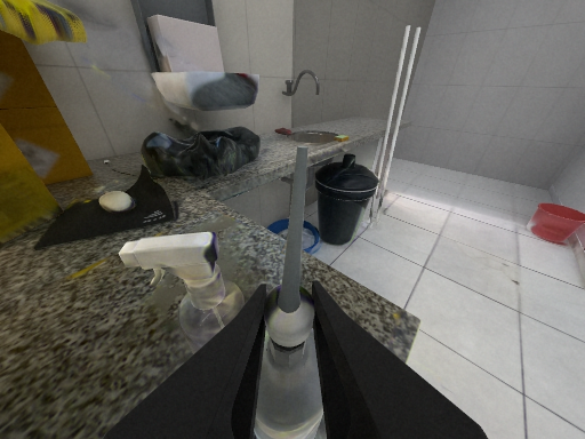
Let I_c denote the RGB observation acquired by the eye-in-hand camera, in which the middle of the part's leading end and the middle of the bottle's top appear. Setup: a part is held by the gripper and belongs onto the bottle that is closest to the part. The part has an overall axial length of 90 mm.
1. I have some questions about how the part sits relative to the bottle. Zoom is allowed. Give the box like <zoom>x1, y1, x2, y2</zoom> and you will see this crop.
<zoom>180, 170, 360, 350</zoom>
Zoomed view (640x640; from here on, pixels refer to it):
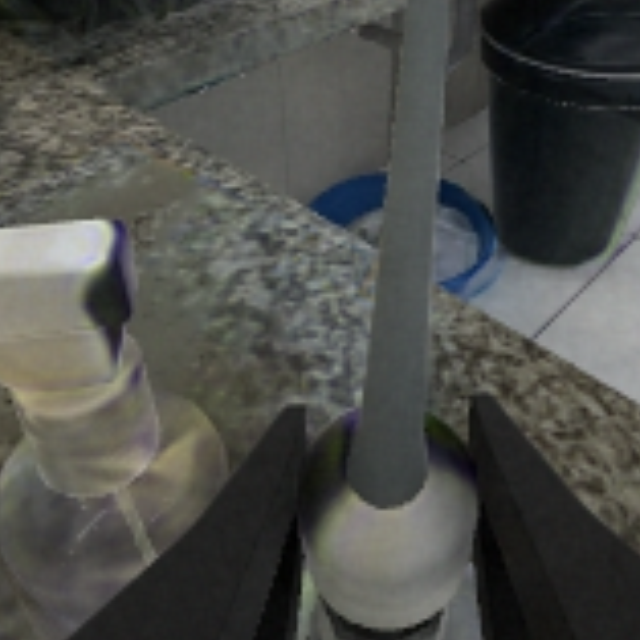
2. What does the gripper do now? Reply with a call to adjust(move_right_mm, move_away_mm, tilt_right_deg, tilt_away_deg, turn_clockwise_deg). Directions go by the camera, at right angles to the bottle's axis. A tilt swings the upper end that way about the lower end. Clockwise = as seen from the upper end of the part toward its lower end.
adjust(-0.3, -5.0, 1, 10, 0)
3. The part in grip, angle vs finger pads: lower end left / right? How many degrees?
0.1° right
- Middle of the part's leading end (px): (387, 536)
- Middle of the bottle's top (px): (384, 583)
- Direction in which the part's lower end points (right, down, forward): [-0.01, 0.72, 0.69]
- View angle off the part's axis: 20.1°
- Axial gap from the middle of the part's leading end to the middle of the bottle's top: 4.0 mm
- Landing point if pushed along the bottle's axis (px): (387, 550)
